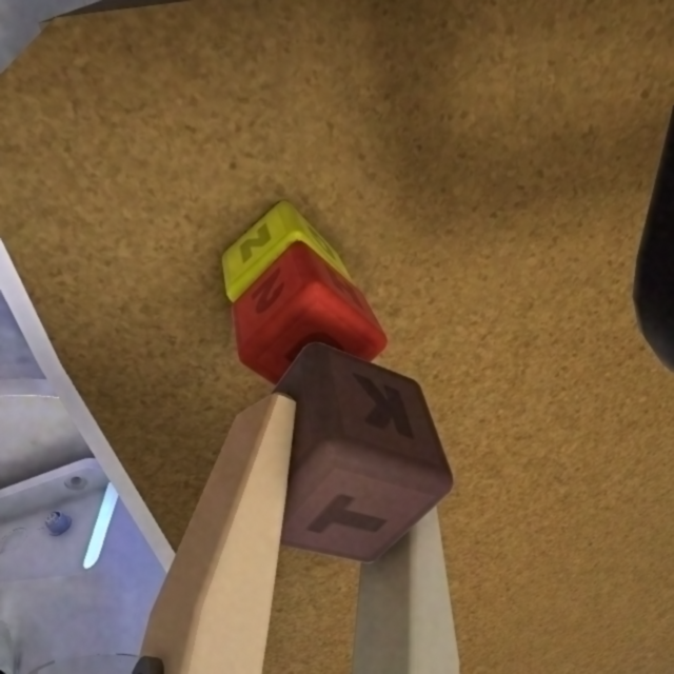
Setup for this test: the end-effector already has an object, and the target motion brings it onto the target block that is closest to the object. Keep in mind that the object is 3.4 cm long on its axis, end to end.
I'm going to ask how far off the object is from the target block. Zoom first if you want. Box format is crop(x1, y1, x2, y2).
crop(120, 250, 460, 590)
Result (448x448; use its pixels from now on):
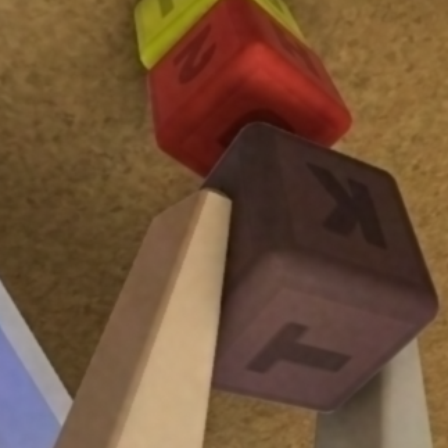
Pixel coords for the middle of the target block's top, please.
(259, 138)
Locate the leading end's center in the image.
(279, 199)
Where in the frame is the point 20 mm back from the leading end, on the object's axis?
(294, 281)
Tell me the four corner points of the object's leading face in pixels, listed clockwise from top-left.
(249, 112), (394, 169), (303, 271), (165, 229)
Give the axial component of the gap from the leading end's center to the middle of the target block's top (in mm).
24
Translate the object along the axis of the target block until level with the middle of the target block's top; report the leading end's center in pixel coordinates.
(256, 133)
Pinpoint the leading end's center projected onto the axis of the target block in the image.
(282, 205)
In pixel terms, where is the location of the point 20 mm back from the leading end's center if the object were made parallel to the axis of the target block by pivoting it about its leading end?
(304, 271)
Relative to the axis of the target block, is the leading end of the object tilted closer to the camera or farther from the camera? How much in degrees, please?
4.9° closer
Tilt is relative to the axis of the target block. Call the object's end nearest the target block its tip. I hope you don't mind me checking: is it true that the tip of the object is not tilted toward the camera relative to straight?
No
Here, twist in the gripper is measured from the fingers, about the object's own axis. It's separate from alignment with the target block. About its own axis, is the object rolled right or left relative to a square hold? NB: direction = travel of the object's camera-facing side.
Left
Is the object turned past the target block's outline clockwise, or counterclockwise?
counterclockwise
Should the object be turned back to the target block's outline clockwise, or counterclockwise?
clockwise
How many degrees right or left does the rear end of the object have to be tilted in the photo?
6.2° right.
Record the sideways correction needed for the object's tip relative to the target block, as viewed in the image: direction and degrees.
Left, 6.2°
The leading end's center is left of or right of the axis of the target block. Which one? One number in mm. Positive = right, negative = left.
0
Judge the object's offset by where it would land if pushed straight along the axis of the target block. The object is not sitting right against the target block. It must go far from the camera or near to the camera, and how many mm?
Far from the camera, by 2 mm.
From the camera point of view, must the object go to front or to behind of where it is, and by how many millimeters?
To behind, 2 mm
